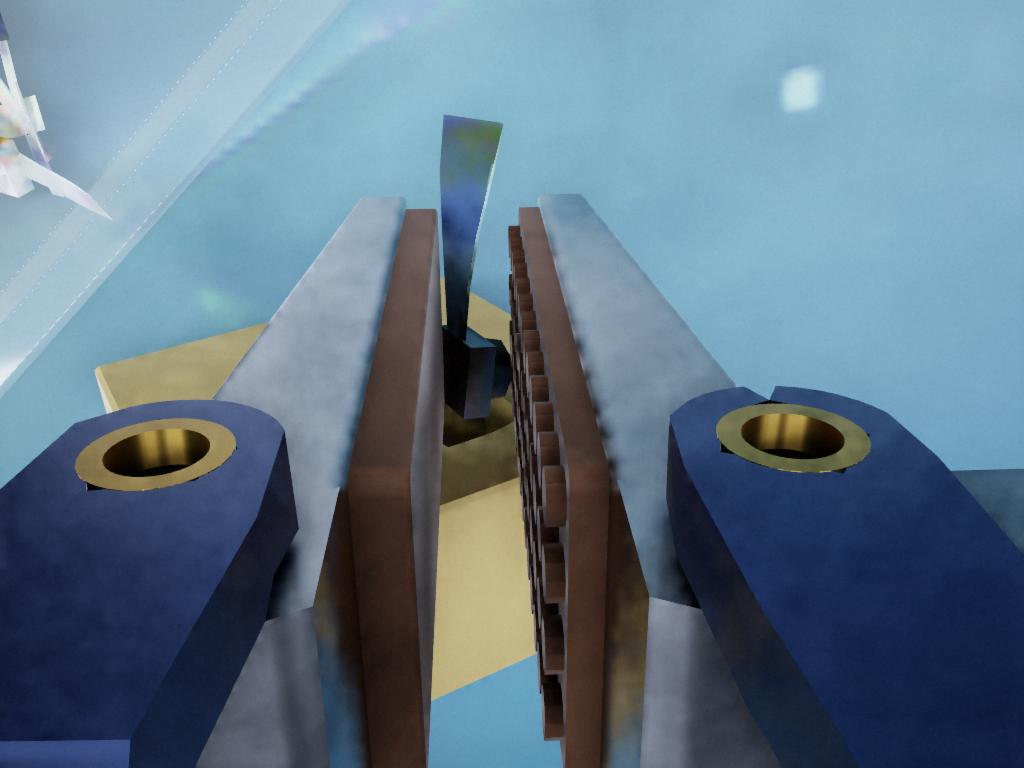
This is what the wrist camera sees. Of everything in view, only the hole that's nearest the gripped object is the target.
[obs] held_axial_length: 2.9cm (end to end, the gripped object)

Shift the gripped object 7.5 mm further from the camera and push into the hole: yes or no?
No. Tilt the gripped object's tail end 11 degrees to the left and 3 degrees nearer to the camera, pivoting on its leading end. Then make that move, and push it straight in.
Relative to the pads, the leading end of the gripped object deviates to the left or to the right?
left
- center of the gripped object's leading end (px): (471, 404)
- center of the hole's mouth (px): (457, 413)
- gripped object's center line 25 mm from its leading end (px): (491, 158)
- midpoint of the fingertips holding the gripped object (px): (474, 311)
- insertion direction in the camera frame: [0.09, 0.90, 0.43]
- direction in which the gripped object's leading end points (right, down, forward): [-0.09, 0.93, 0.36]
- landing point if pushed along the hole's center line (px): (476, 442)
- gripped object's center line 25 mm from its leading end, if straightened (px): (442, 162)
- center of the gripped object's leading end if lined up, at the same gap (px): (452, 376)
